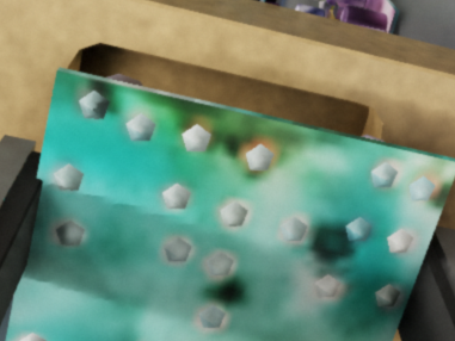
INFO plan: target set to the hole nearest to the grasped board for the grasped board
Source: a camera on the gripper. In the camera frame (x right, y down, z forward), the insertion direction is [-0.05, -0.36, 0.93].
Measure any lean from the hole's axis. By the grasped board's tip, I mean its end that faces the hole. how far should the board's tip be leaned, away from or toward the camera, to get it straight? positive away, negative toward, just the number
-4°

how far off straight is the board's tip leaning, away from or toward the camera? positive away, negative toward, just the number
+4°

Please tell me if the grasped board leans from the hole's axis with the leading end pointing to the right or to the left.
left

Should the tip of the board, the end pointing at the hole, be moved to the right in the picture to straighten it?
Yes

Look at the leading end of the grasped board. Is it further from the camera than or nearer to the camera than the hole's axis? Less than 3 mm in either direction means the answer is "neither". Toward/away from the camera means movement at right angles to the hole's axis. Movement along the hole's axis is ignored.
neither

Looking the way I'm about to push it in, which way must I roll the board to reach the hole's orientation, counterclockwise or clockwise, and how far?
Counterclockwise, 2°.

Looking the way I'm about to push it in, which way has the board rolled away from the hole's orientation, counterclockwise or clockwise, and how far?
Clockwise, 2°.

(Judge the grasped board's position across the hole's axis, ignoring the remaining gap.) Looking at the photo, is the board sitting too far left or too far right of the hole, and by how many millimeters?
Too far right, 2.2 mm

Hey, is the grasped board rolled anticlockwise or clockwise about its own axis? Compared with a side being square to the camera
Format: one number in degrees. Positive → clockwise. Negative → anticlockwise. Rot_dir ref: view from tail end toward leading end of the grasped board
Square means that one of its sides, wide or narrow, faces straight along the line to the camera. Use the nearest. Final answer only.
17

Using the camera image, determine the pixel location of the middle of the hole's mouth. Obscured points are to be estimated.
x=210, y=179

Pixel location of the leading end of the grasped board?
x=222, y=205

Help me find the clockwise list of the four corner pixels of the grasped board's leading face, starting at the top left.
x=92, y=65, x=398, y=140, x=331, y=323, x=48, y=269

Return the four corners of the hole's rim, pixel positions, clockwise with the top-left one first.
x=72, y=36, x=391, y=110, x=324, y=299, x=38, y=245

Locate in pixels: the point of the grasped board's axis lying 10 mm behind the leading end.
x=223, y=237

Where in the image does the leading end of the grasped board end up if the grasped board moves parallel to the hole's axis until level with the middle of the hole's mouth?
x=223, y=182
